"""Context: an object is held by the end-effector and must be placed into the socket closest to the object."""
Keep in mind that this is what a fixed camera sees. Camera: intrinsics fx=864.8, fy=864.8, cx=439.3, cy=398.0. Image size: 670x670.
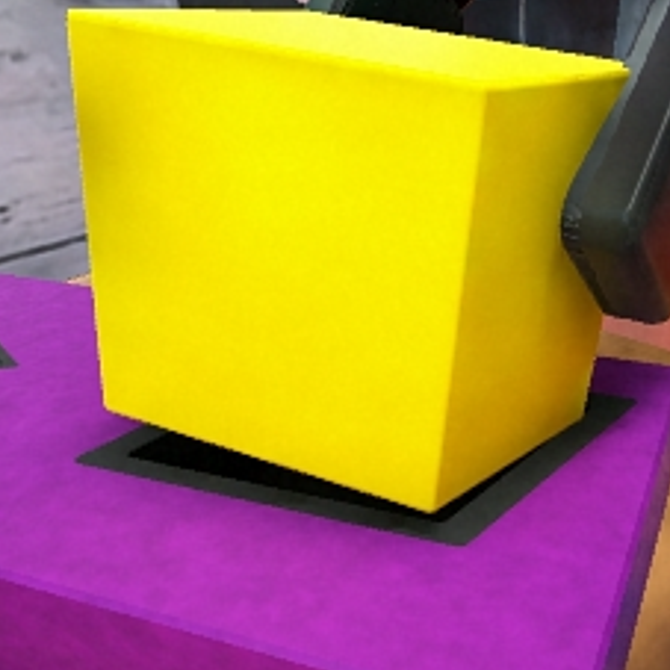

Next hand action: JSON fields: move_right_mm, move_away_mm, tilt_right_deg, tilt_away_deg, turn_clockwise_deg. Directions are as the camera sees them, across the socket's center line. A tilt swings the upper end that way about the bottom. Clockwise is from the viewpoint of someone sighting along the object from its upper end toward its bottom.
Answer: {"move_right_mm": 1.3, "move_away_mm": 3.5, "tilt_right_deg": -8, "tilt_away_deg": 0, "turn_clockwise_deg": 0}

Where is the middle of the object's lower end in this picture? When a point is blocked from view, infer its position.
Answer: (354, 414)

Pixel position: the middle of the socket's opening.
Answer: (366, 429)

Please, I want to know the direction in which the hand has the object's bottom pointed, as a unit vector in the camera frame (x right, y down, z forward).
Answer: [-0.11, 0.87, 0.48]

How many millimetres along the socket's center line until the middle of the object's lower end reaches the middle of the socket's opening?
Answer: 4 mm

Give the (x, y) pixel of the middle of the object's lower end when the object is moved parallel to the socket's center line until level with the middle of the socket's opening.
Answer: (357, 445)
